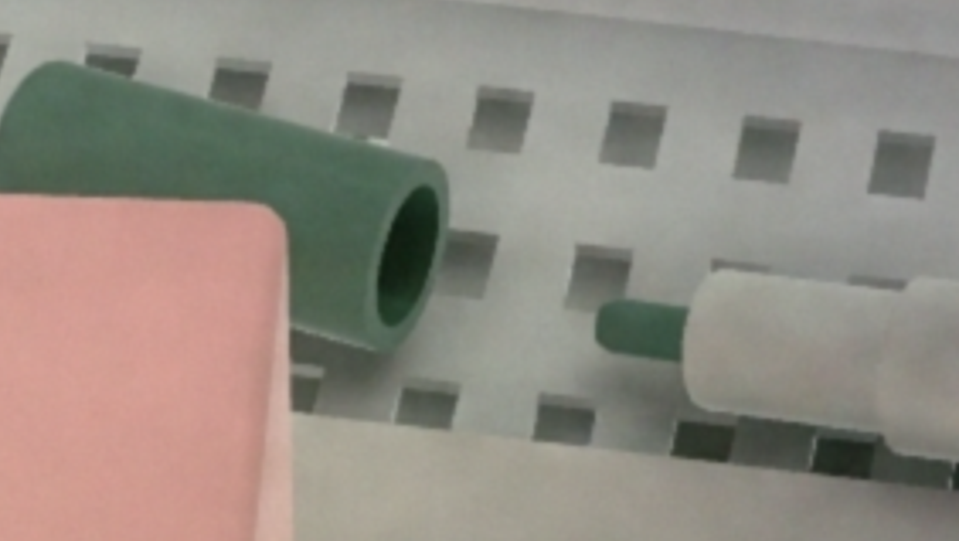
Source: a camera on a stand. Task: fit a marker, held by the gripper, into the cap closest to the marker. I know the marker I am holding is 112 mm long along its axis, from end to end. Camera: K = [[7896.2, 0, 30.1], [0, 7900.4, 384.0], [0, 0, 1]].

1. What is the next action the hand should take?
Tilt the marker's tail end 7 deg down in the image and 3 deg away from the camera, pivoting on its leading end. Shift the marker 1.1 mm up in the image and 8.1 mm towards the camera. Then guide it straight in.

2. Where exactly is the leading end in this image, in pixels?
(597, 323)

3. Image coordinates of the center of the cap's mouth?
(407, 255)

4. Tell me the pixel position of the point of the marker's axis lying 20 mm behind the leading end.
(867, 359)

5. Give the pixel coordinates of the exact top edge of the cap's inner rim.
(427, 183)

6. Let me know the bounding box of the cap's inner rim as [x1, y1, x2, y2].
[376, 184, 438, 327]

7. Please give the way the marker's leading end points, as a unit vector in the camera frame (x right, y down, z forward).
[-0.89, -0.13, 0.44]

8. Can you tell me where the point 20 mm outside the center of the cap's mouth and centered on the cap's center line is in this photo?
(673, 328)

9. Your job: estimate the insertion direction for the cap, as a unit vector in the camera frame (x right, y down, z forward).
[-0.89, -0.25, 0.39]

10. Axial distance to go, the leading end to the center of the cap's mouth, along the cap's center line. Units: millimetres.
11.9 mm

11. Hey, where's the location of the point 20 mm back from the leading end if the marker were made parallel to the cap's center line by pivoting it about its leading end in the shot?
(864, 396)

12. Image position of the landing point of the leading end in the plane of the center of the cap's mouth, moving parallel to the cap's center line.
(442, 281)

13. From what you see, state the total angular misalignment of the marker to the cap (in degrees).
8 deg
